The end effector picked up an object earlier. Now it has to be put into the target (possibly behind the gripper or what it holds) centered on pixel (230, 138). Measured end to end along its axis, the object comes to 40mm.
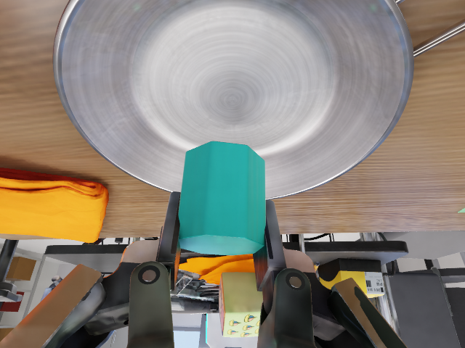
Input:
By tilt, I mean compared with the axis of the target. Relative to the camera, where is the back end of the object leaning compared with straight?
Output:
Away from the camera
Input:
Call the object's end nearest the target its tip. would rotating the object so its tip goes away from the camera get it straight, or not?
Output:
yes
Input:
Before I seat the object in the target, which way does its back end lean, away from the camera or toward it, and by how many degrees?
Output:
Away from the camera, by 3.0 degrees.
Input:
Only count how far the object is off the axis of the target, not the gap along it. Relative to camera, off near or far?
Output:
Far
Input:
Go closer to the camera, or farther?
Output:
Closer.
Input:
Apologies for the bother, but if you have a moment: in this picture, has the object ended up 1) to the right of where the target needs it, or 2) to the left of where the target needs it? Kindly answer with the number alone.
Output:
2
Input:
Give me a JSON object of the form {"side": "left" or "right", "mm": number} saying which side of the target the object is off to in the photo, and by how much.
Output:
{"side": "left", "mm": 2.6}
